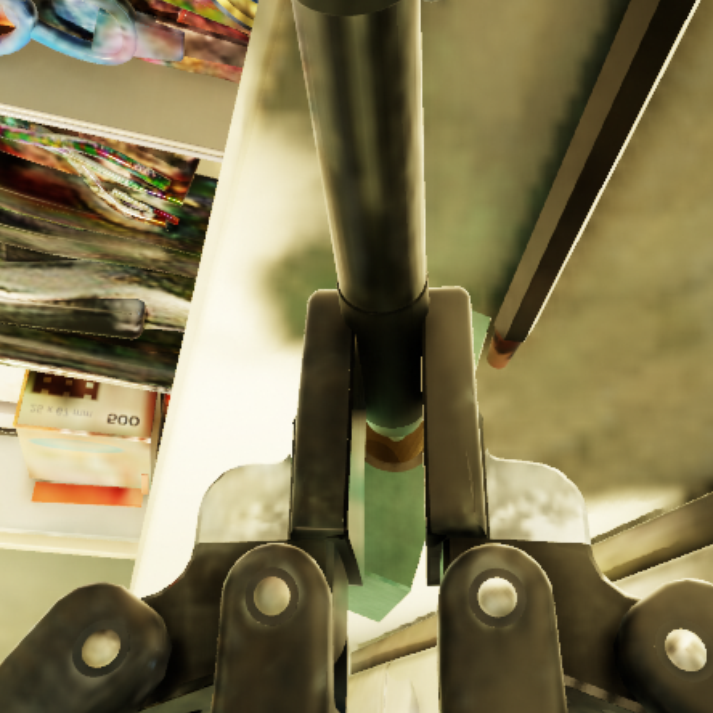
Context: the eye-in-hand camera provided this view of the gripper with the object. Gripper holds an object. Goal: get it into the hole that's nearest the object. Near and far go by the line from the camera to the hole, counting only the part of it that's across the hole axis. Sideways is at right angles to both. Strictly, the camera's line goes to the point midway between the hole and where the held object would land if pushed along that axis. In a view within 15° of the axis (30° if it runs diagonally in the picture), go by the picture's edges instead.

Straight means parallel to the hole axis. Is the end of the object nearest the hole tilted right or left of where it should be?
right
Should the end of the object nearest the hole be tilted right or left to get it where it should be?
left
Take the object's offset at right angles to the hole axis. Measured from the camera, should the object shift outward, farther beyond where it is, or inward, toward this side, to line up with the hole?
Outward
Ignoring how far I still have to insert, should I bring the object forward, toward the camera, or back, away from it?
I should bring it back.
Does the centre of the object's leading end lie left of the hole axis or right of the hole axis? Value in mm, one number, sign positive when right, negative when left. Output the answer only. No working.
1.4
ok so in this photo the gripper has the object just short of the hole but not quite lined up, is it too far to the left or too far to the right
too far to the right
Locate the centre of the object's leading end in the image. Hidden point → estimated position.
(396, 435)
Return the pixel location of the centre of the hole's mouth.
(391, 428)
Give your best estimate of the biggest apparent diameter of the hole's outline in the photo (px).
74 px
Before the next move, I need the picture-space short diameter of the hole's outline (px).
65 px
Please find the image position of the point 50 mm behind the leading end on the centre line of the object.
(379, 246)
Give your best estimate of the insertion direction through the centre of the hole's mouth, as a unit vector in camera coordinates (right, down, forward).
[-0.18, 0.49, 0.86]
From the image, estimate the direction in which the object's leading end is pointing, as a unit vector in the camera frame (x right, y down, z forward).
[0.09, 0.56, 0.82]
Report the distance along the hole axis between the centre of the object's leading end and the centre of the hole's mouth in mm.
2.7 mm
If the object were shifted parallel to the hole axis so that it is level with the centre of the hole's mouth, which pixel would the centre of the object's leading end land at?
(393, 441)
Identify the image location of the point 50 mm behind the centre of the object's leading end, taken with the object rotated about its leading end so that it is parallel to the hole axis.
(485, 274)
